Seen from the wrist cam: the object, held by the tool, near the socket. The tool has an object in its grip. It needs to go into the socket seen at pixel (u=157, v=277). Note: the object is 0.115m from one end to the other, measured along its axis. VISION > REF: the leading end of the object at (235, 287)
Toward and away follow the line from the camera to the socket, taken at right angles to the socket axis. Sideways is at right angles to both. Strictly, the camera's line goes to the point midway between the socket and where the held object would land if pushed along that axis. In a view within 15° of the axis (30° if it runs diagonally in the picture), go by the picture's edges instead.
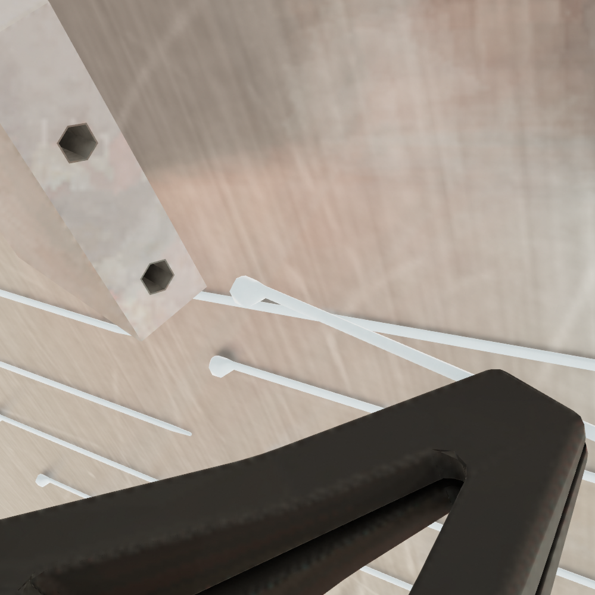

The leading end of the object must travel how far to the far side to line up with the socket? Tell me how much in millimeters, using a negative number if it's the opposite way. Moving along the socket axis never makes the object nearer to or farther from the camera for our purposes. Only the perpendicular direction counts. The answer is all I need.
-9.6
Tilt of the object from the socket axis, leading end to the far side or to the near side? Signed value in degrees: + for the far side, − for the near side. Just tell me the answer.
-7
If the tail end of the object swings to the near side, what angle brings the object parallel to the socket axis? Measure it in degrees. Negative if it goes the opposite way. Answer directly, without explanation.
7
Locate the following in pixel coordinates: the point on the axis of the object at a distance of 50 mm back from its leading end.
(499, 402)
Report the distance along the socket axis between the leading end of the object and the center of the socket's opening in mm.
6.6 mm
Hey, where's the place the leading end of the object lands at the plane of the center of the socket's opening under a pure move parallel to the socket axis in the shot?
(212, 275)
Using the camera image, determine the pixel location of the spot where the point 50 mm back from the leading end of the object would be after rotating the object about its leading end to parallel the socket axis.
(470, 410)
